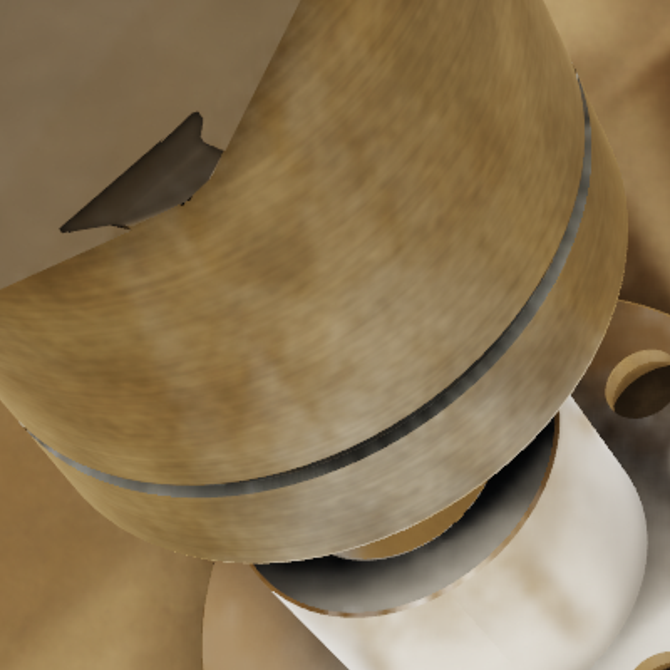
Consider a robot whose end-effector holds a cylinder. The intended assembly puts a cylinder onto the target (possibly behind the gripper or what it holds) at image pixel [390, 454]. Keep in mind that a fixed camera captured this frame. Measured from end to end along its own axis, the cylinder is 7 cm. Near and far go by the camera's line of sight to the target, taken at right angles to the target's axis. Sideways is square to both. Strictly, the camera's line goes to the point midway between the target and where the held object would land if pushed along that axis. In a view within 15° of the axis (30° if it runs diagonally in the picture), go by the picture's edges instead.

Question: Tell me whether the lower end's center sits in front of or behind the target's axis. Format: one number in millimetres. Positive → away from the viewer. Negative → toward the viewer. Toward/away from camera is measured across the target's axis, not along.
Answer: 14.5

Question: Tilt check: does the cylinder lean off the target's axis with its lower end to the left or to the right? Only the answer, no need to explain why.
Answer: Left
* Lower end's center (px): (324, 290)
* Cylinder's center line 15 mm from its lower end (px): (253, 179)
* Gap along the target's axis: 3.9 mm
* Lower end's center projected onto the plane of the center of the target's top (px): (344, 316)
